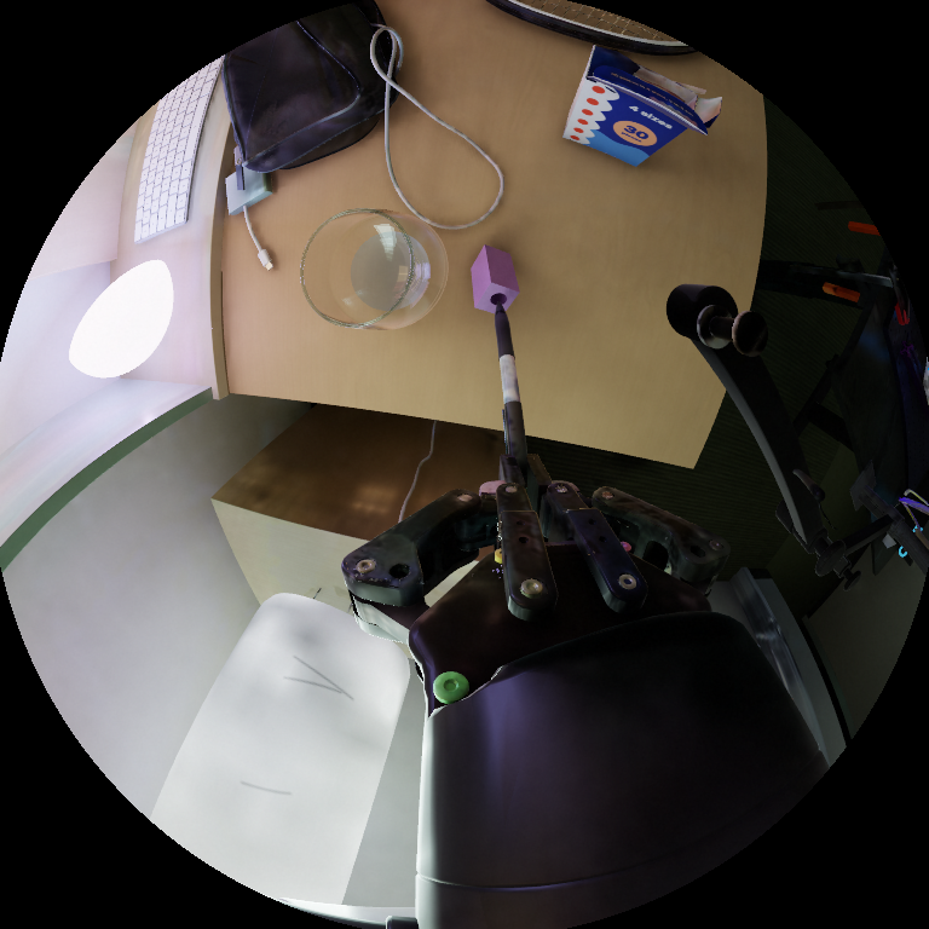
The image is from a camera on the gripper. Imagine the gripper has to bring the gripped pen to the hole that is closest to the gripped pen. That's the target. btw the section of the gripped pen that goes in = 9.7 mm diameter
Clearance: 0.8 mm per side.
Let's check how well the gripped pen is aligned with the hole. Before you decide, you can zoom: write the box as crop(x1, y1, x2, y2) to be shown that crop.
crop(430, 220, 560, 350)
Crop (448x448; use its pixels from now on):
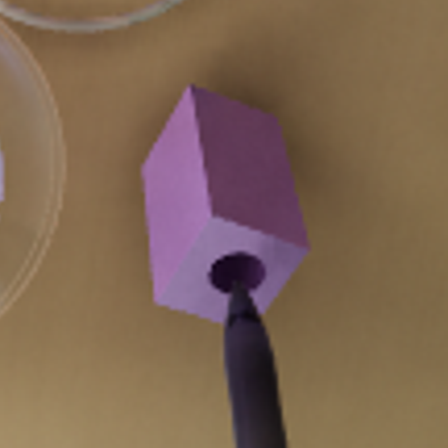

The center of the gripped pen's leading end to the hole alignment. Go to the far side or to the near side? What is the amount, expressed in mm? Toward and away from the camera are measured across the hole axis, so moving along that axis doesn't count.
near side, 0.3 mm

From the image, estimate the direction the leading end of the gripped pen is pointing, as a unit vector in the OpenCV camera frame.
[-0.04, -0.95, 0.32]

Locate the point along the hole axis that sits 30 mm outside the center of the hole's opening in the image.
(254, 378)

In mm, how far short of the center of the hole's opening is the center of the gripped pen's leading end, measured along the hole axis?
2.2 mm

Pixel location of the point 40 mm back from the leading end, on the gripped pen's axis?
(260, 434)

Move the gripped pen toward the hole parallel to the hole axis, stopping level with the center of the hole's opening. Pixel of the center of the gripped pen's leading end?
(236, 275)

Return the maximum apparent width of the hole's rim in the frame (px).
57 px

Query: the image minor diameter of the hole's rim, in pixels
42 px

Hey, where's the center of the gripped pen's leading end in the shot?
(237, 282)

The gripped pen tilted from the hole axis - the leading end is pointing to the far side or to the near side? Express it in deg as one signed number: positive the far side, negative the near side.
-2

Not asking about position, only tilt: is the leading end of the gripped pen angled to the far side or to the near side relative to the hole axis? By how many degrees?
near side, 2°

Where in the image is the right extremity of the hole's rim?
(266, 270)

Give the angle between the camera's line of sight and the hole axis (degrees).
41°

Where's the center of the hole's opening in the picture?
(237, 274)

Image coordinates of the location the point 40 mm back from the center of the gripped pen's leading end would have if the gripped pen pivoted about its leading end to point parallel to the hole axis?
(260, 428)
